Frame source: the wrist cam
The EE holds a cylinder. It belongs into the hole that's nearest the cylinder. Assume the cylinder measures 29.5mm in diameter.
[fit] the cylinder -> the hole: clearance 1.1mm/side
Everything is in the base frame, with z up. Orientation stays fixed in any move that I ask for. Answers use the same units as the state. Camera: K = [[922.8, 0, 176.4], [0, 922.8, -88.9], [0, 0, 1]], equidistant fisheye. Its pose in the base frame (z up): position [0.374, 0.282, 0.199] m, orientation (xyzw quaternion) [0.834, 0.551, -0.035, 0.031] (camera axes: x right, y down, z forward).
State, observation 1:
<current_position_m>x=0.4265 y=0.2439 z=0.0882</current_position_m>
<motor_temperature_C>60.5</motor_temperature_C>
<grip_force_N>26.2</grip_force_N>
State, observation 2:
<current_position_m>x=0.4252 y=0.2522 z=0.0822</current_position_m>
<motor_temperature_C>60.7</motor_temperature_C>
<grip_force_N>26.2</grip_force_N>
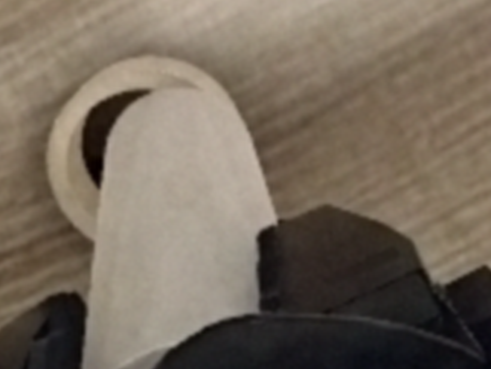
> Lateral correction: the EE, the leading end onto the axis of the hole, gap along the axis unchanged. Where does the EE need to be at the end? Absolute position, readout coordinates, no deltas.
x=0.4252 y=0.2441 z=0.0822

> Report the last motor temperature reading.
60.7 C

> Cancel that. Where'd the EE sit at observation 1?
x=0.4265 y=0.2439 z=0.0882
